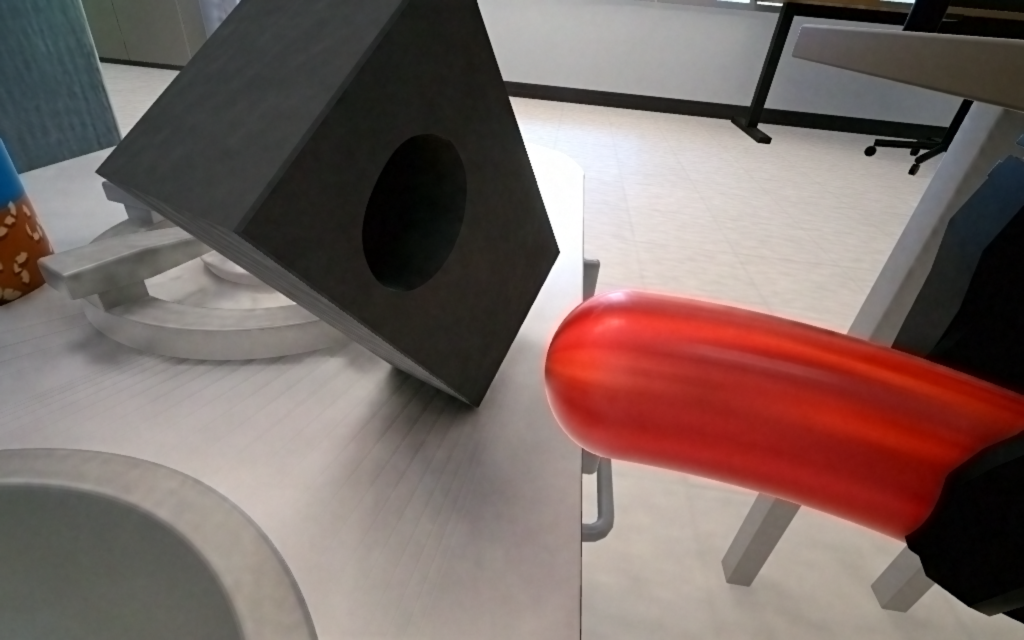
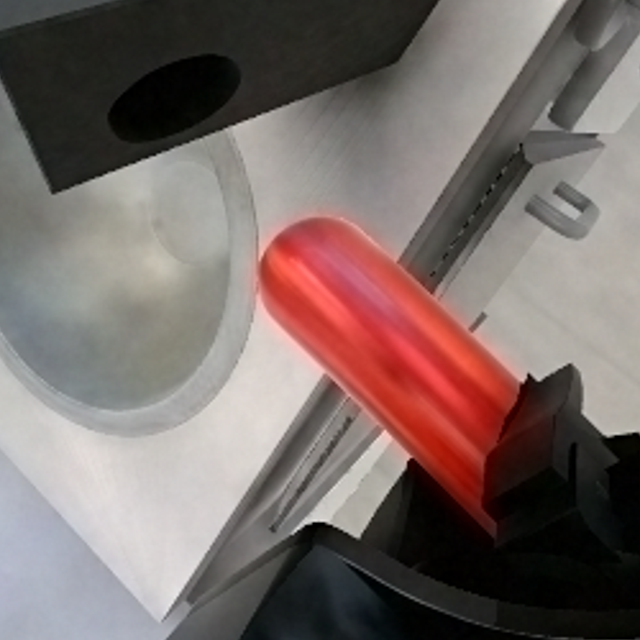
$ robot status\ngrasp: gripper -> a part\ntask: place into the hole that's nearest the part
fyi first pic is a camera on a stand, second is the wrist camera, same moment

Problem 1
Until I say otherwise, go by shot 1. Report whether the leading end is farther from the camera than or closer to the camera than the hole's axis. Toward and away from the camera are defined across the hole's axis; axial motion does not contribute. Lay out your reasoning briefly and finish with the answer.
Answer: Shot 1: leading end at (550, 343), hole at (421, 215)
Shot 2: leading end at (277, 235), hole at (177, 101)
Let g be the gap along the axis, d the offset away from shot 1's camera, and s the offset downward in shot 1
s ≈ 12.5 mm
In shot 1 it looks 24.7 mm out along the axis: 0.8 g + 0.6 d - 0.05 s = 24.7
In shot 2 it looks 4.2 mm across the axis (right is positive): 1.0 d + 0.06 s = 4.2
Solving: g = 29.1 mm, d = 3.4 mm
Answer: farther
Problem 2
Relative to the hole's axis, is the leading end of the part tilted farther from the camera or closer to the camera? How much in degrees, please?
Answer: 15° closer
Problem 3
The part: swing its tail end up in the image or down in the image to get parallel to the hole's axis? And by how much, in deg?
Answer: 0°
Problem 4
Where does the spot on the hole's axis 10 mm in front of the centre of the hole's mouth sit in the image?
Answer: (467, 230)
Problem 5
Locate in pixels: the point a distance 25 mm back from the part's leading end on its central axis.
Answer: (704, 402)
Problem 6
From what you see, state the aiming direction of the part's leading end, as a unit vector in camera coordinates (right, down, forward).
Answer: [-0.92, -0.36, 0.14]
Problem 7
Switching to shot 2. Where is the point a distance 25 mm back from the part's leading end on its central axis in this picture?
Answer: (363, 321)
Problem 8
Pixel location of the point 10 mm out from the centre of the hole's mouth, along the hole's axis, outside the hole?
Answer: (202, 146)
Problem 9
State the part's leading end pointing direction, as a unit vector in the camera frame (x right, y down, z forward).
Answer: [-0.71, -0.70, 0.03]
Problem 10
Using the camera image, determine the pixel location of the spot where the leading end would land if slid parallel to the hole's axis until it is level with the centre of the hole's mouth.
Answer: (208, 115)
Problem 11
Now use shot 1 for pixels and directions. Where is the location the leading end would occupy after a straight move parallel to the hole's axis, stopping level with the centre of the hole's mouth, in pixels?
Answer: (408, 285)
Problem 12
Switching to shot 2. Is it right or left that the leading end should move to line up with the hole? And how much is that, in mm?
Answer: 4.0 mm left
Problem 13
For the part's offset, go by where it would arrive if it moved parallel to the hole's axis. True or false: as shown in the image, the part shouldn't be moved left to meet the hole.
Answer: False
